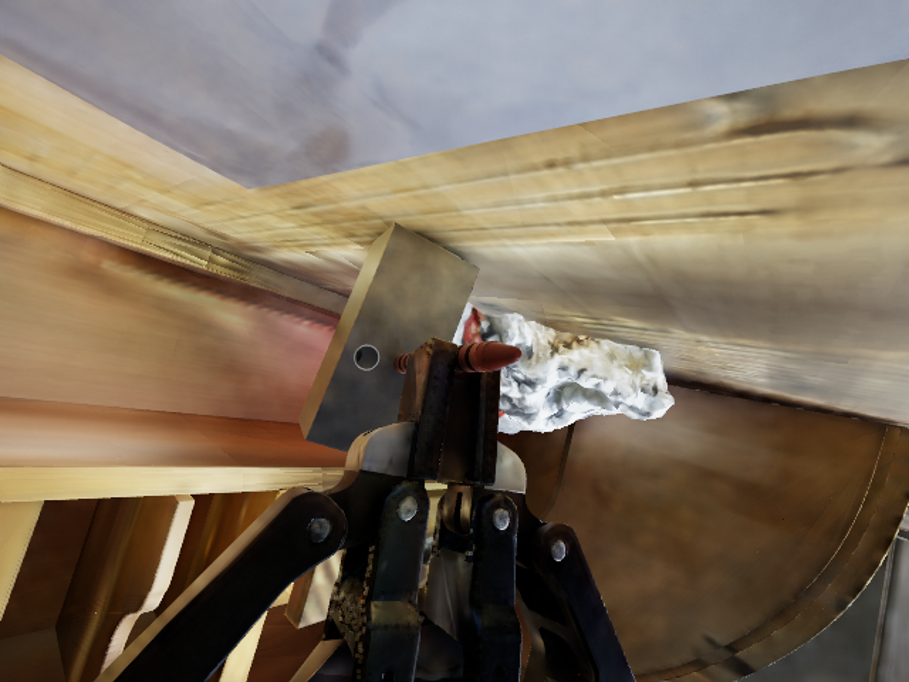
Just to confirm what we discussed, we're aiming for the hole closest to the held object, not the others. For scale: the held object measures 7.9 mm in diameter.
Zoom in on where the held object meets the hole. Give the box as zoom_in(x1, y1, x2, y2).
zoom_in(320, 300, 470, 450)
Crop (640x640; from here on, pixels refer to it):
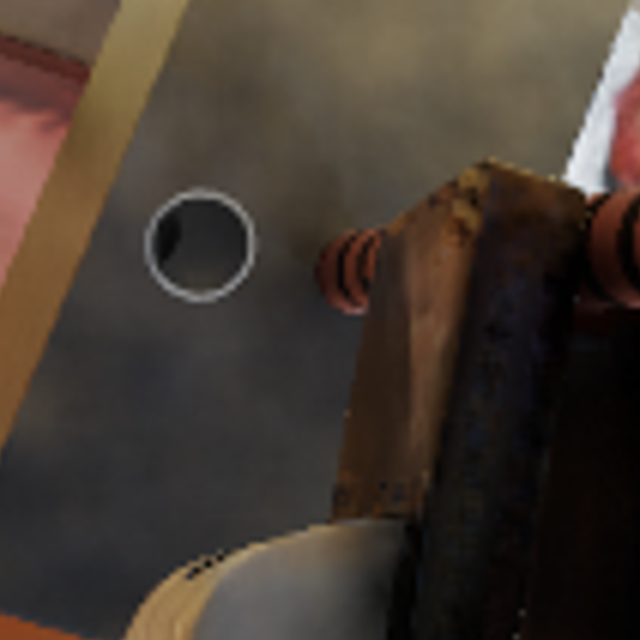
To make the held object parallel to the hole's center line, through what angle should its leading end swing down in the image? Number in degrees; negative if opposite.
-5
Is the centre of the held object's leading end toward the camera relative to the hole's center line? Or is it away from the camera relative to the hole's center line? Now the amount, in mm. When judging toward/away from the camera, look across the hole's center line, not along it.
Away, 14.7 mm
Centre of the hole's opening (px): [201, 245]
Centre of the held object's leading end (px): [351, 273]
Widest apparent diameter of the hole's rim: 99 px
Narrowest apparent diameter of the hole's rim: 96 px
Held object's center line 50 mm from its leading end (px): [562, 254]
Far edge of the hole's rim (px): [248, 256]
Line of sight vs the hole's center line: 13°
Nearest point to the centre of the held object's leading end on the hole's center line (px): [203, 245]
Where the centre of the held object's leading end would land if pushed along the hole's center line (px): [347, 272]
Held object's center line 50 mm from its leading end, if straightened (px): [559, 320]
